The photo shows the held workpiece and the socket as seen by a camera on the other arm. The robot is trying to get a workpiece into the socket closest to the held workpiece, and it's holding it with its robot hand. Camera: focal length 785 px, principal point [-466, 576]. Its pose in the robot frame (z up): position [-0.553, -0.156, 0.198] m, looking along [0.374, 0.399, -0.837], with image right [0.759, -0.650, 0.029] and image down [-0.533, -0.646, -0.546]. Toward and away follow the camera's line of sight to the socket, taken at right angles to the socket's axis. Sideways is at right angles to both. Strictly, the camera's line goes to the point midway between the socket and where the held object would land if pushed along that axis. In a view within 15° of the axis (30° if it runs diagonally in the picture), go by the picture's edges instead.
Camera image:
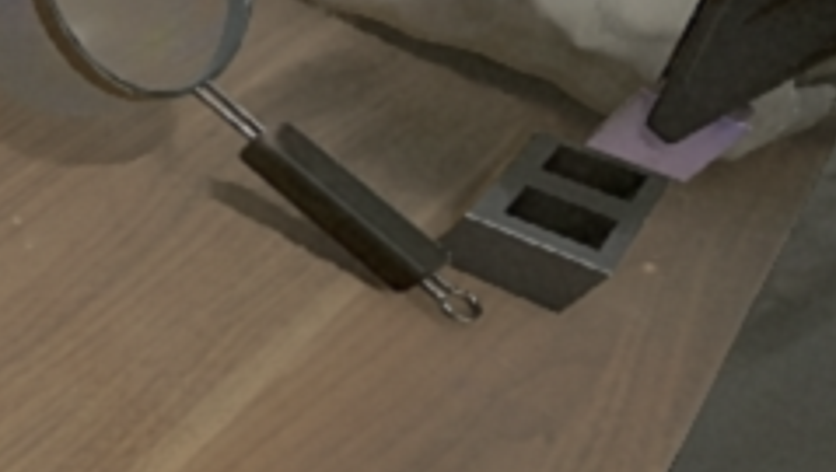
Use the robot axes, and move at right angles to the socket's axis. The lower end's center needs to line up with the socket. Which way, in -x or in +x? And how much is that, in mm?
Hard to tell from this view: probably between 4.0 mm -x and 10.0 mm +x. I'd look again from closer, or from another side.
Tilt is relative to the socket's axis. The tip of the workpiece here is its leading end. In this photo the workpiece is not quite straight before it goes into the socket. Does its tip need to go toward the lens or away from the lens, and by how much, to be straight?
Away from the lens, 14°
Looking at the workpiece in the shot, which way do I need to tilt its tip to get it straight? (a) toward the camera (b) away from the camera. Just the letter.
b
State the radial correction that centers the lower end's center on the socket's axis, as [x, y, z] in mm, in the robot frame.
[0.1, 0.3, 0.0]
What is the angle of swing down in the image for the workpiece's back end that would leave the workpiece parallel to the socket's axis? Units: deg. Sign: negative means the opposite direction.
1
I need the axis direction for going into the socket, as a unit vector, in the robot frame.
[0.00, 0.00, -1.00]
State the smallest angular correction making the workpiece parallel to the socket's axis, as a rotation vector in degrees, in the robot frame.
[-1, -14, 0]
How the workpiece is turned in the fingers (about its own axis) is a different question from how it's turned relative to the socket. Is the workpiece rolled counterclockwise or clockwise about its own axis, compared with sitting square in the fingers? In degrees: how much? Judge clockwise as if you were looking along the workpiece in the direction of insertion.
1 degree clockwise
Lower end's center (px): [631, 160]
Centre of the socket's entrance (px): [561, 216]
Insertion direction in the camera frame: [-0.03, 0.55, 0.84]
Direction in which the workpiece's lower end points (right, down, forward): [-0.22, 0.65, 0.73]
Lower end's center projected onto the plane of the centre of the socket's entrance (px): [562, 217]
